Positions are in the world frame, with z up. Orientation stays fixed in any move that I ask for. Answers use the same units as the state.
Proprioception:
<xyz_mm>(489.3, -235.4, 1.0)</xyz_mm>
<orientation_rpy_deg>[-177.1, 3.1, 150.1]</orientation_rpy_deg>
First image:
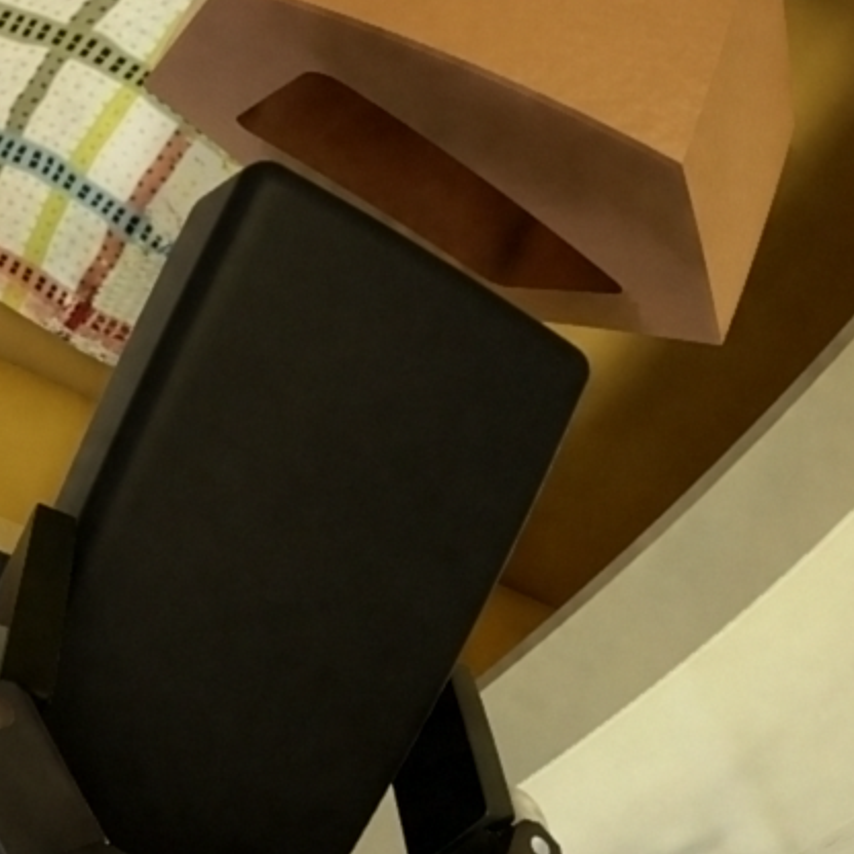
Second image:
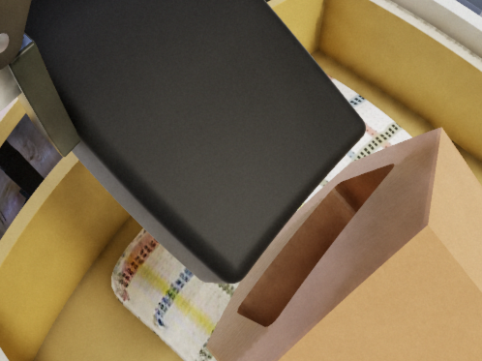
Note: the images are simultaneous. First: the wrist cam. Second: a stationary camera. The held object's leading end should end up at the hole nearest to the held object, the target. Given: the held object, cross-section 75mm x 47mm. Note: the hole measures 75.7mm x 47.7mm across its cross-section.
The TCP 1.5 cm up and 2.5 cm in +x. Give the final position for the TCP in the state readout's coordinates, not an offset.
(514.3, -235.4, 16.0)
